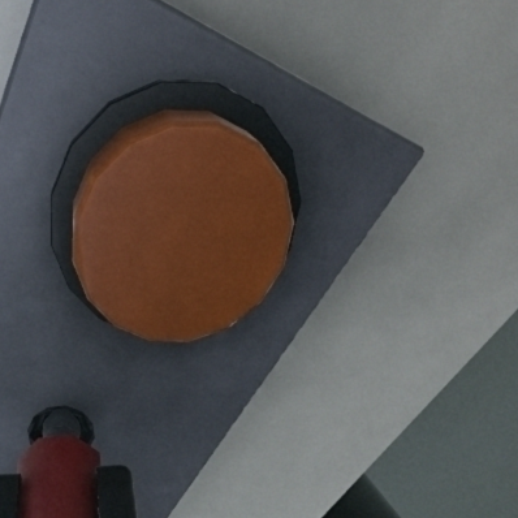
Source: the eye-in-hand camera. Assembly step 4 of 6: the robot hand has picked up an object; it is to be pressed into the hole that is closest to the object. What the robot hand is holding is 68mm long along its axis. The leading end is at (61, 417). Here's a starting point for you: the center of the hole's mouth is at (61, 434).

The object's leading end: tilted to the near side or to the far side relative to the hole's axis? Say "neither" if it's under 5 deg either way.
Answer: neither

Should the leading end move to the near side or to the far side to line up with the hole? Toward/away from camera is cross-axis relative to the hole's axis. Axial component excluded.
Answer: Far side

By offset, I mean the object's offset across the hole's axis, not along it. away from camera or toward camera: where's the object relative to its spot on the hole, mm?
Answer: toward camera, 5.4 mm

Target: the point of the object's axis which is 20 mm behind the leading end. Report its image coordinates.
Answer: (60, 474)

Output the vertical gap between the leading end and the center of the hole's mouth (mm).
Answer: 1.2

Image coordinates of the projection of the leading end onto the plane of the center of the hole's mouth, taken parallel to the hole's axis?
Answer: (61, 414)

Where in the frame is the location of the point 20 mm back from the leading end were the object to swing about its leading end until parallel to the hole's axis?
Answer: (59, 472)
